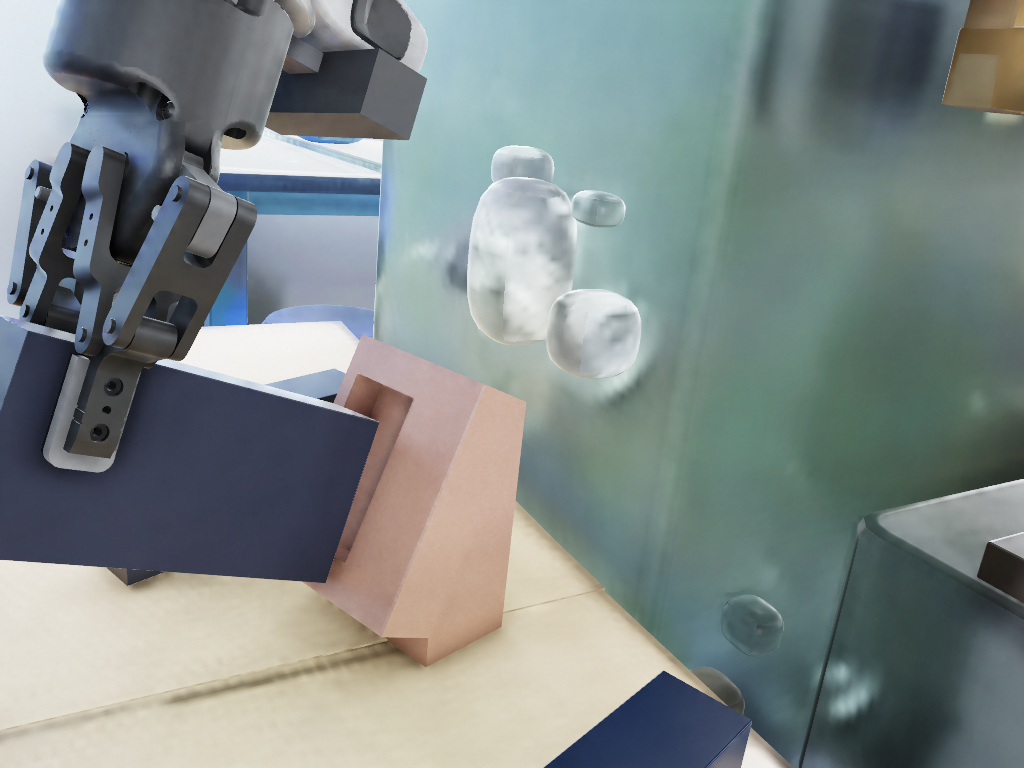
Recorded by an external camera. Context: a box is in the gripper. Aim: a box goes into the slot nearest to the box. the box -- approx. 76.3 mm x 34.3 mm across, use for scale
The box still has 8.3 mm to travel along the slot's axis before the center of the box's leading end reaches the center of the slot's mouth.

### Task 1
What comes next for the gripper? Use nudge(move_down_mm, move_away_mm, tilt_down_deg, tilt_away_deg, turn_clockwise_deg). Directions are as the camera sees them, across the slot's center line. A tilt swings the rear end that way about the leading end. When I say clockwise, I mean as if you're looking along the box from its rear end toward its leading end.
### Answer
nudge(-13.7, -0.8, -2, -6, 3)

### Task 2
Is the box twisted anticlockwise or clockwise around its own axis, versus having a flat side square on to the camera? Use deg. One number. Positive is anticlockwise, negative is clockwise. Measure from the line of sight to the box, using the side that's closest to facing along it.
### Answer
-11
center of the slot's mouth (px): (351, 465)
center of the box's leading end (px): (330, 491)
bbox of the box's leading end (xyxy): [284, 403, 380, 583]
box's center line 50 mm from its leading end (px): (238, 475)
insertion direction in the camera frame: [0.54, 0.24, 0.81]
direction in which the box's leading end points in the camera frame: [0.62, 0.22, 0.75]
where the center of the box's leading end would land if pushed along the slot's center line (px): (343, 493)
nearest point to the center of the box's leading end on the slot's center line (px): (339, 462)
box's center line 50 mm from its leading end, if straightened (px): (246, 474)
